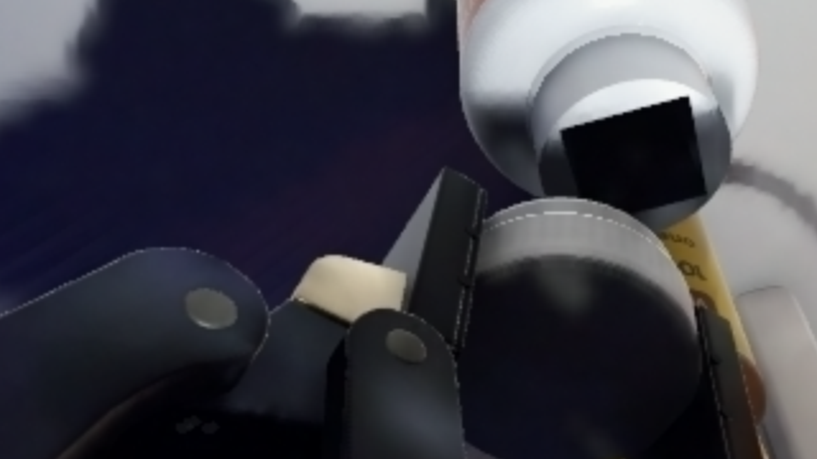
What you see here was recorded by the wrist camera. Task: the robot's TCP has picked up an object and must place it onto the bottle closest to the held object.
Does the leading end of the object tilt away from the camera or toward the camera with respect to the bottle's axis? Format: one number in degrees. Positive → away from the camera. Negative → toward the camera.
10.2

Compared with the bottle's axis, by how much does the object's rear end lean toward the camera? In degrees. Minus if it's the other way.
10.2

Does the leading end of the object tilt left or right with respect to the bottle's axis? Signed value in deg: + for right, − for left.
5.9

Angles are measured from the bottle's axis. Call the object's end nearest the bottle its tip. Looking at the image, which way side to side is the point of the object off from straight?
Right

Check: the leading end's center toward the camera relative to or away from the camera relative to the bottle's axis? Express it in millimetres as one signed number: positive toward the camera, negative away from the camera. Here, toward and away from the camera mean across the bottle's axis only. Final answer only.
-8.8

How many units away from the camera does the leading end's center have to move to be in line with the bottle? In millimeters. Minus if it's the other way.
-8.8

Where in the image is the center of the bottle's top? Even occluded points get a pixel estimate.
[636, 163]

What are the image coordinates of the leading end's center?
[562, 299]

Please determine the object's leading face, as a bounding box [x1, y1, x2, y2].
[445, 198, 679, 387]

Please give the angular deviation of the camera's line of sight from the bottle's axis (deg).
38.3

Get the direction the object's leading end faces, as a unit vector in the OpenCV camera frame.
[0.00, -0.50, 0.87]

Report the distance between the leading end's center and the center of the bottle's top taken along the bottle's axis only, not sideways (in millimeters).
17.7

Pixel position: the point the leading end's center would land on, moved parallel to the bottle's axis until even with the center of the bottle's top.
[550, 224]

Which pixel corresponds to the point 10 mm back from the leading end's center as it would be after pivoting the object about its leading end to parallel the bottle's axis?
[570, 347]

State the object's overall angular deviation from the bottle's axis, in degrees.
11.7
